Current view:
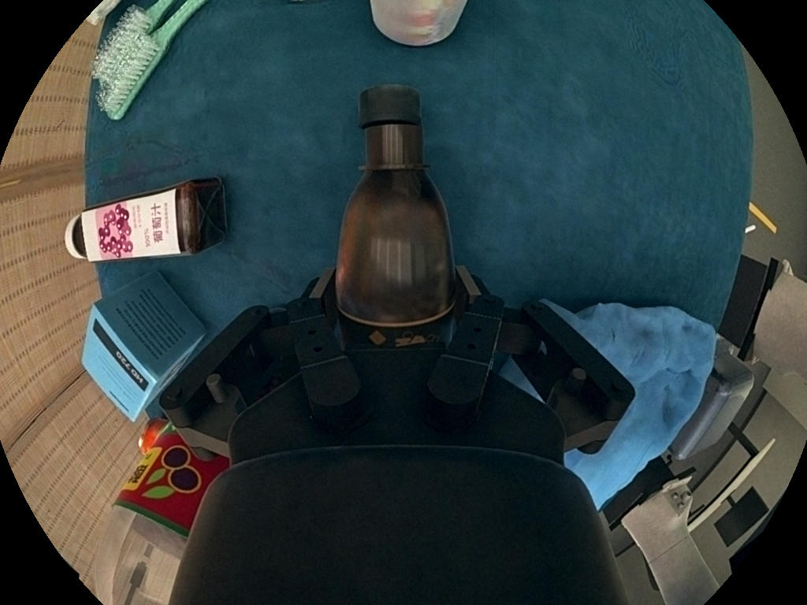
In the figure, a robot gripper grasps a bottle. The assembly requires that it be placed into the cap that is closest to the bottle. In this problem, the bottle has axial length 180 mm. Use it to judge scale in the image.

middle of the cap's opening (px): (389, 126)
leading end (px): (394, 128)
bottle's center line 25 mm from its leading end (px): (395, 183)
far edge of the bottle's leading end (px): (394, 131)
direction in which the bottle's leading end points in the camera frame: [-0.01, -0.90, -0.44]
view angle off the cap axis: 78°
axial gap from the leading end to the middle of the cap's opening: 4.9 mm
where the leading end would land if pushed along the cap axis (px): (394, 117)
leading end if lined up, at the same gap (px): (389, 135)
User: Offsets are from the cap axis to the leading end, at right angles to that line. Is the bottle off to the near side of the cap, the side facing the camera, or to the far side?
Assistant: near
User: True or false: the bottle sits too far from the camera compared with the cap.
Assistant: False
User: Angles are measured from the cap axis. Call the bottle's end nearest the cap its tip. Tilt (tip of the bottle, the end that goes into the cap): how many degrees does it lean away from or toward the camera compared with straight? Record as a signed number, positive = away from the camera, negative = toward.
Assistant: -3°
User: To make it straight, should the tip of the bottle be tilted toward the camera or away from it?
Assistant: The tip should be tilted 3° away from the camera.
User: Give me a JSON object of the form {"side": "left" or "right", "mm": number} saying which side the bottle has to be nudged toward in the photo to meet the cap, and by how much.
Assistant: {"side": "left", "mm": 2.2}
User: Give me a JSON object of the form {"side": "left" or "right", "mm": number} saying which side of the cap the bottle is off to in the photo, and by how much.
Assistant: {"side": "right", "mm": 2.2}
